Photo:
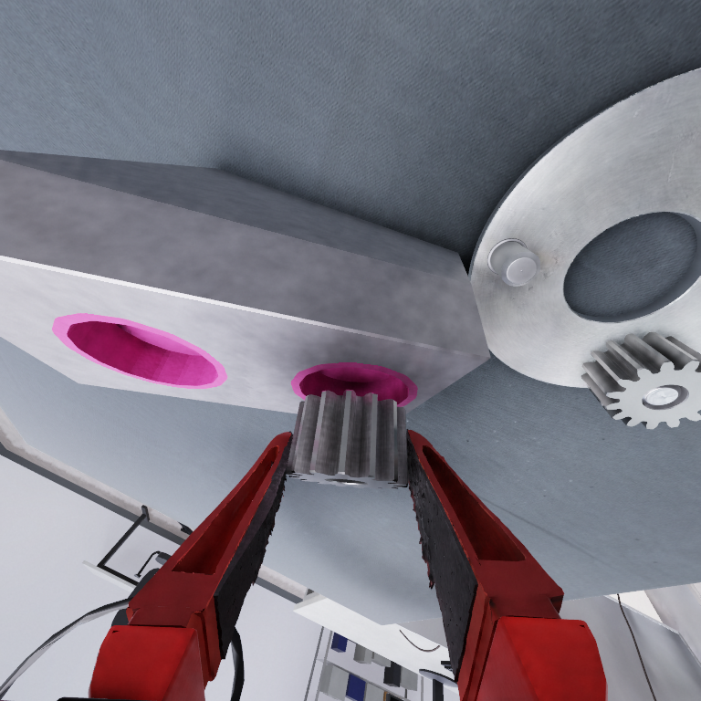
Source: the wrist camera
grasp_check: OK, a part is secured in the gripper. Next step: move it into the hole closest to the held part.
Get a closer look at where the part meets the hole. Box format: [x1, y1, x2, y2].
[250, 310, 460, 520]
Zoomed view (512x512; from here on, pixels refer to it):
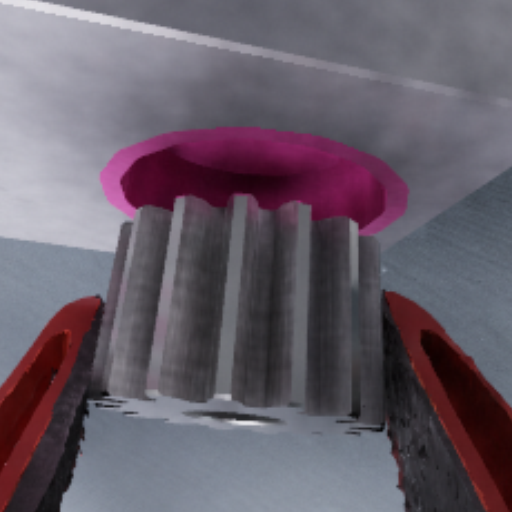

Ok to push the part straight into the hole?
Yes. It's lined up and straight, so push it straight in.

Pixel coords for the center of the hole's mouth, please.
[252, 201]

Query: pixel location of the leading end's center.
[249, 245]

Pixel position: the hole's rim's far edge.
[250, 244]

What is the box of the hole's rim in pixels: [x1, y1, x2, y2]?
[121, 139, 386, 244]

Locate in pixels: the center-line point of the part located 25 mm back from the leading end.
[235, 413]

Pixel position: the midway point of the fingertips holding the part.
[244, 299]

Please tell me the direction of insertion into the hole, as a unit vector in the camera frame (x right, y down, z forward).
[0.06, -0.85, 0.53]

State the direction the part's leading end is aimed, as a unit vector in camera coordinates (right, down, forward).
[0.08, -0.84, 0.54]

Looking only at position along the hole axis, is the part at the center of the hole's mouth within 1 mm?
No

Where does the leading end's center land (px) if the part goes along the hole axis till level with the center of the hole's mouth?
[252, 200]

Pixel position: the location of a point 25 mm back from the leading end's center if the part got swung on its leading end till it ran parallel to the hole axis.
[239, 414]

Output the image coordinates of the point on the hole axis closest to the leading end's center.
[250, 245]
